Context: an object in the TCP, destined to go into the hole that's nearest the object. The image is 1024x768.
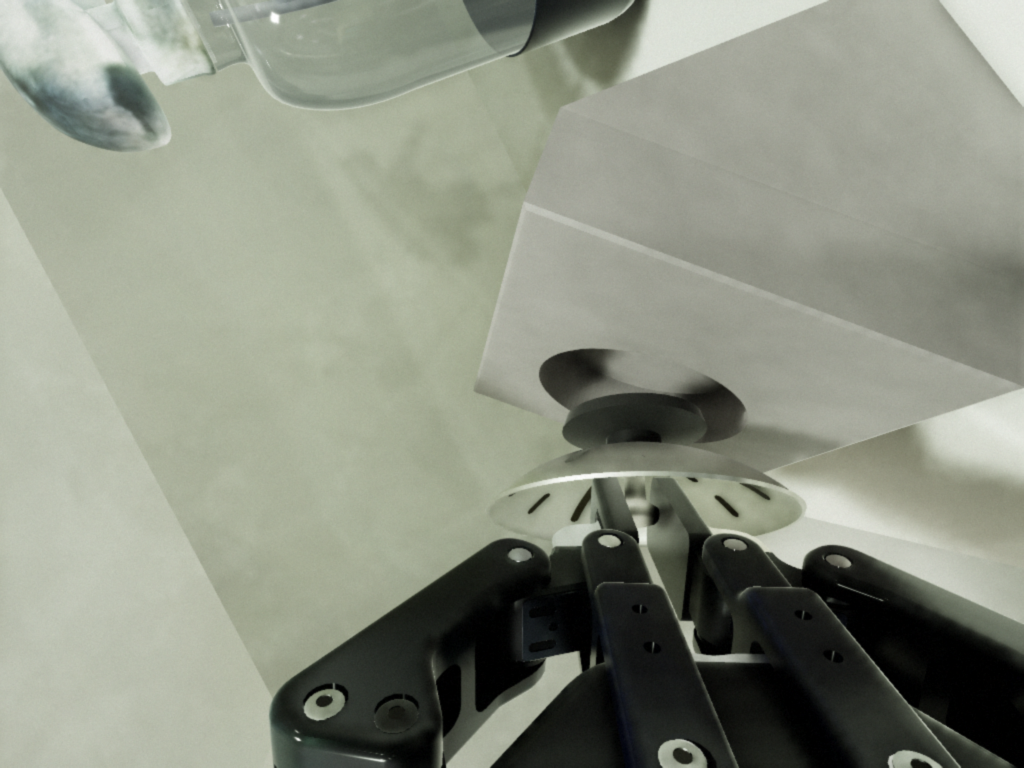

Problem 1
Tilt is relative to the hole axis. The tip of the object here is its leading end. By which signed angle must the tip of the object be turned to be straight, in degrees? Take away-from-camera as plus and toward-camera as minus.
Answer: -2°

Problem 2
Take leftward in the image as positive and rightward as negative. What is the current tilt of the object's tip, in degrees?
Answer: 16°
